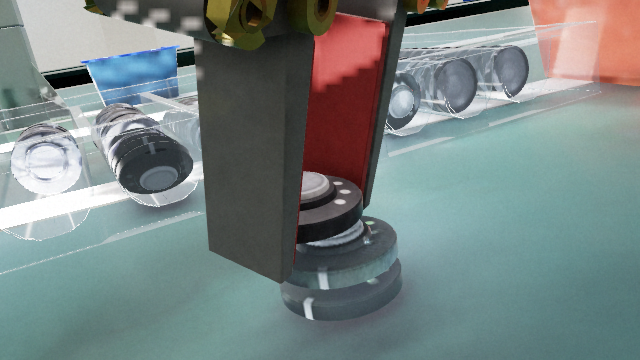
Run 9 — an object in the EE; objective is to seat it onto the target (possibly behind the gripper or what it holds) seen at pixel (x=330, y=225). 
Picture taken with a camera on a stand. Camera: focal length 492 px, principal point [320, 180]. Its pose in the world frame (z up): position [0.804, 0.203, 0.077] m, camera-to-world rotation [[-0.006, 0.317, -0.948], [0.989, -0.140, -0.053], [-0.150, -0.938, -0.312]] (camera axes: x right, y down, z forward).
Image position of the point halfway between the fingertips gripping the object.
[297, 217]
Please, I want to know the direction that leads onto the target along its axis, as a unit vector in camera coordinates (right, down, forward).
[0.15, 0.94, 0.31]
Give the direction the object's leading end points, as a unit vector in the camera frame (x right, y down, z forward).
[0.07, 0.93, 0.37]
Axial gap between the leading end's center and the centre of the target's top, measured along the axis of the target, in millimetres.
4 mm
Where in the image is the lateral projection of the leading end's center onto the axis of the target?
[328, 211]
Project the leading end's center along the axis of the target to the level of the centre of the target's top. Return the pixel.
[302, 226]
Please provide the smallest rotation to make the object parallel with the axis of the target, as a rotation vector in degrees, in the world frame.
[4, -3, 0]
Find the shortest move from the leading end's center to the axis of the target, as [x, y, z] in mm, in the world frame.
[1.8, 8.4, 0.0]
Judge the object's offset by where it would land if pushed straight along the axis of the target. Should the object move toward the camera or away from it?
toward
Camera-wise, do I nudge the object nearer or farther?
nearer
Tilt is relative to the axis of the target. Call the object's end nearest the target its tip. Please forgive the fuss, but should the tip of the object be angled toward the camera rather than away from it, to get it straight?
Yes
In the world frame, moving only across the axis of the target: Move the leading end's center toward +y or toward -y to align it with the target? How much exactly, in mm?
8 mm +y
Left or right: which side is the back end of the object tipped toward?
Right
